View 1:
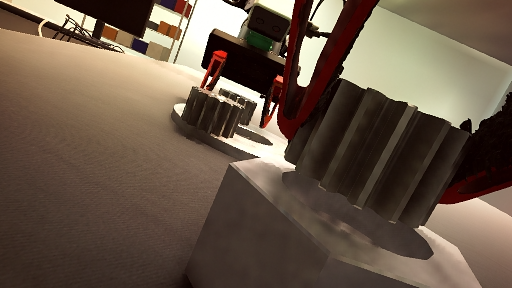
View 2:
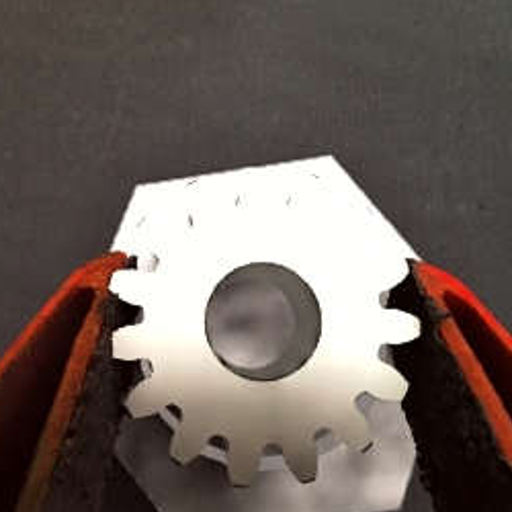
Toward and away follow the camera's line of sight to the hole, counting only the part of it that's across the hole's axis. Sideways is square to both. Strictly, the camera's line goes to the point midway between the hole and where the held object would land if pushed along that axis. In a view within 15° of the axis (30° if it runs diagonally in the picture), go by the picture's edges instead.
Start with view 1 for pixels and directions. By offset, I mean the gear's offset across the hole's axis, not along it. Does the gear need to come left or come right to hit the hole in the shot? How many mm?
Right, 3.6 mm
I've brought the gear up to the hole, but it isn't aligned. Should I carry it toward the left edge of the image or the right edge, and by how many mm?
The right edge, 3.6 mm
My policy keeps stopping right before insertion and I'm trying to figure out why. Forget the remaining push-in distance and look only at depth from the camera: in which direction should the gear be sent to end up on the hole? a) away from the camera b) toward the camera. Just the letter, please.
b
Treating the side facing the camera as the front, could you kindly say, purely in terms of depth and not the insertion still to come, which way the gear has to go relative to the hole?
Toward the front
